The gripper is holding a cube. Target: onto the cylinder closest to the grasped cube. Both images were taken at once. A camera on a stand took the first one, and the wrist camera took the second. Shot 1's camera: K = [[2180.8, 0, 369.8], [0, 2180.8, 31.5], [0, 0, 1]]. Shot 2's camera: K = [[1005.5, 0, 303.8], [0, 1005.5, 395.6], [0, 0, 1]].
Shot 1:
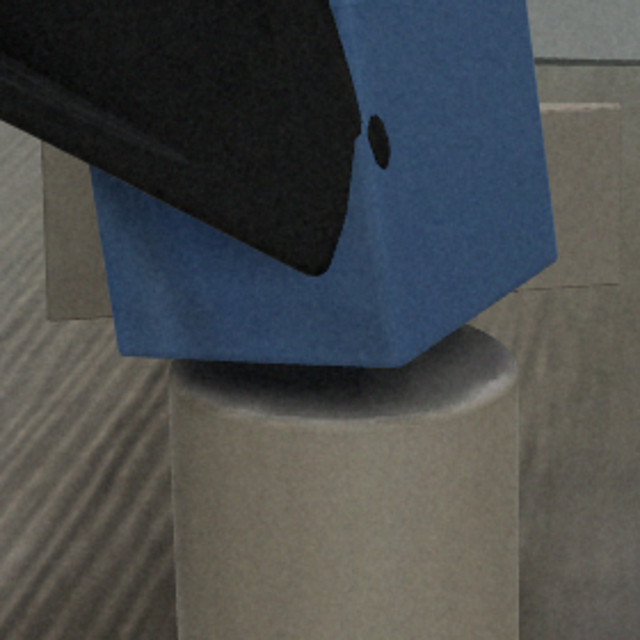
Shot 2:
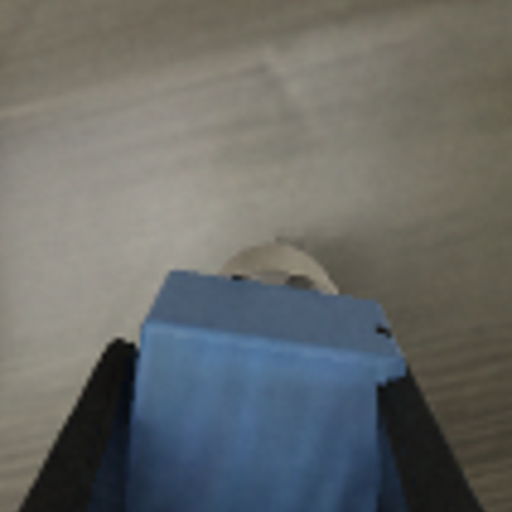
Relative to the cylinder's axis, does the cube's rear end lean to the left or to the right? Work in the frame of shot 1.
left

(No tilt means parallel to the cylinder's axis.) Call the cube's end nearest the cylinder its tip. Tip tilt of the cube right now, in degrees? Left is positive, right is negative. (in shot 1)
-7°

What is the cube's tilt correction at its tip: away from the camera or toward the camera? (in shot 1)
The tip needs 2° away from the camera.
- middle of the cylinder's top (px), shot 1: (344, 356)
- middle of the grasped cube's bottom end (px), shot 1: (345, 307)
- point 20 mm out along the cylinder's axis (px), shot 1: (341, 127)
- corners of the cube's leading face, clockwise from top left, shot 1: (113, 358), (300, 256), (563, 260), (401, 371)
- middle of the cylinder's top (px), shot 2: (267, 371)
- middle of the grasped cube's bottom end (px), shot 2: (261, 377)
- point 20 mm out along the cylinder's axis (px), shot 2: (265, 397)
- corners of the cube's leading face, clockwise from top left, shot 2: (168, 267), (382, 300), (348, 479), (145, 451)
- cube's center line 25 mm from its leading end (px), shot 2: (259, 440)
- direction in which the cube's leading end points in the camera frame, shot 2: [-0.03, -0.31, 0.95]
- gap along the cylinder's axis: 4.1 mm
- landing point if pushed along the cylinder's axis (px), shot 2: (262, 372)
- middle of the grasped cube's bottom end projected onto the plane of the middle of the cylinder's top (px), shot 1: (345, 354)
